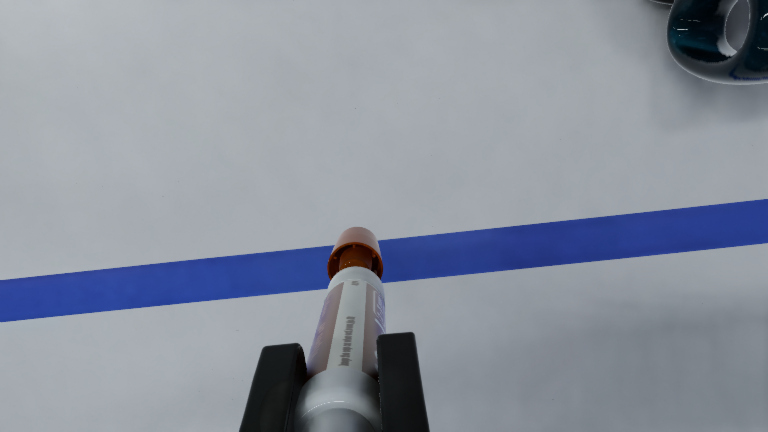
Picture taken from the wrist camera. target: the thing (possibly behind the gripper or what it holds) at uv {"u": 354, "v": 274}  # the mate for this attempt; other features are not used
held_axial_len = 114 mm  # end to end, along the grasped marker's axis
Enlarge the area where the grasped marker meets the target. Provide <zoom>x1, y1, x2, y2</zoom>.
<zoom>280, 240, 430, 390</zoom>
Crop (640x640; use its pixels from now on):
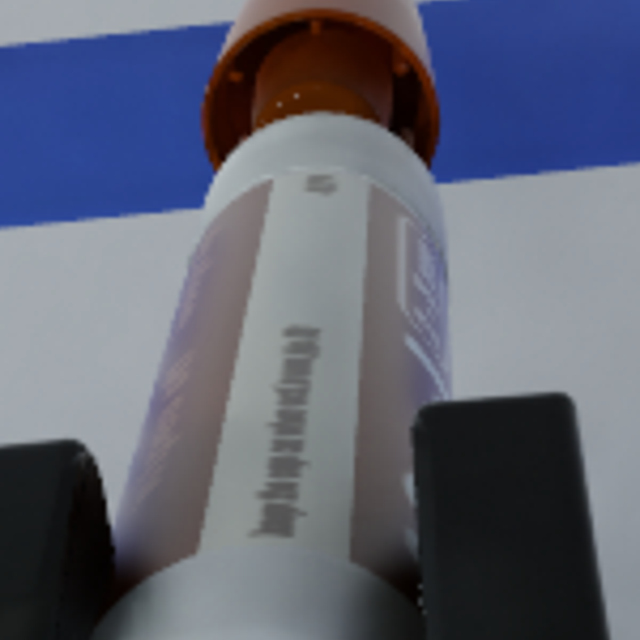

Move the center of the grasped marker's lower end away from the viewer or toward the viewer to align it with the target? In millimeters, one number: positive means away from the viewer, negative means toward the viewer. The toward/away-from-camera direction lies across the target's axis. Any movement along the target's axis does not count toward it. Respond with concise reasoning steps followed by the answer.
Leading end at [324, 230], target at [317, 148]
Gap along the axis ≈ 6.3 mm
Pushed straight on, it lands at [327, 196]
Its miss has a component of 46.8 px away from the viewer
Scale that way ≈ 12.55 px/mm
Offset = 46.8 / 12.55 = 3.7 mm
So: -3.7

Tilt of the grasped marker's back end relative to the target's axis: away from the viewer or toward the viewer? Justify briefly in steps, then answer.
If it were straight, the grasped marker would be seen about 23° from end-on
It's seen about 15° from end-on
Its back end leans 23 - 15 = 8° toward the viewer, so its leading end points away from the viewer
So: Toward

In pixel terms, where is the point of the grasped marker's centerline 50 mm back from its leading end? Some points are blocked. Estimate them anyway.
[296, 476]

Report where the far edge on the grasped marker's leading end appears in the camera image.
[309, 346]

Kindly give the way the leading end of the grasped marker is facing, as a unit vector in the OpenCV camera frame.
[-0.02, -0.14, 0.99]

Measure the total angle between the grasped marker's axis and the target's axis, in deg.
8°
